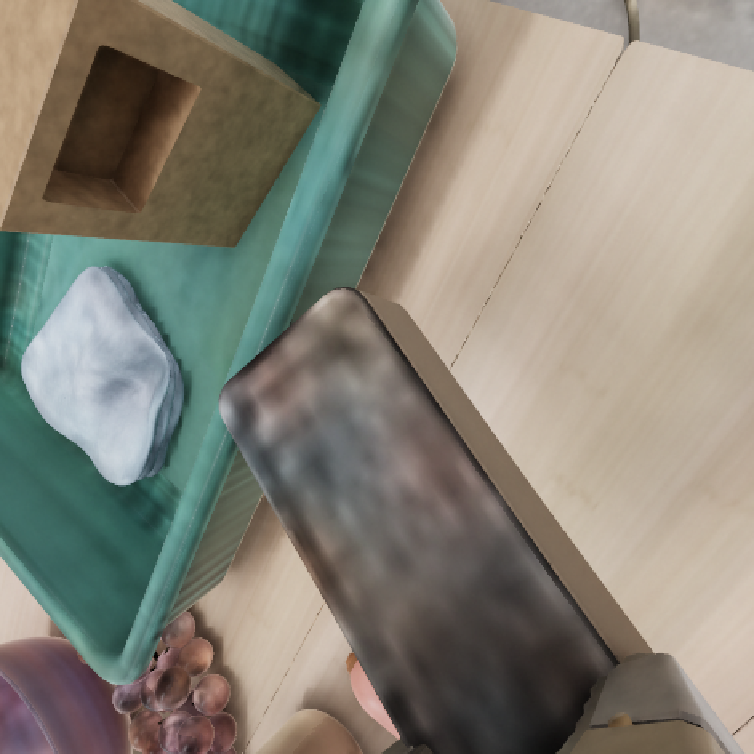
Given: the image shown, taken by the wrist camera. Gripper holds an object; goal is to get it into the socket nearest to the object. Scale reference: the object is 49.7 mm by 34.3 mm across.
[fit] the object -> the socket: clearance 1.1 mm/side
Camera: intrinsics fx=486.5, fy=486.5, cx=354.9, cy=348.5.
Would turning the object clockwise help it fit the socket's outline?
No.
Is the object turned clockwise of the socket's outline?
Yes.
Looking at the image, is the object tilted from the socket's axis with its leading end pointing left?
No
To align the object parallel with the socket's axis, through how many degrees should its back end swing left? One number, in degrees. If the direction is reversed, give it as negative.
-9
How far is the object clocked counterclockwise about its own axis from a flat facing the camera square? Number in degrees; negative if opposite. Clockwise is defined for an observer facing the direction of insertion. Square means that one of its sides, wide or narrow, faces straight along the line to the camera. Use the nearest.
+24
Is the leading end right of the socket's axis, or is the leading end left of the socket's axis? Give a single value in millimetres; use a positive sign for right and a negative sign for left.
0
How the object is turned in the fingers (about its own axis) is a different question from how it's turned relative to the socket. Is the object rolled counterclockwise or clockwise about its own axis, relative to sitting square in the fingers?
Clockwise
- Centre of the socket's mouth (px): x=123, y=142
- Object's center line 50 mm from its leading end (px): x=407, y=499
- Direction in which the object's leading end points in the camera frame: [-0.54, -0.80, 0.27]
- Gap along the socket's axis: 92 mm
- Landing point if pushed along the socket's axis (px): x=125, y=142
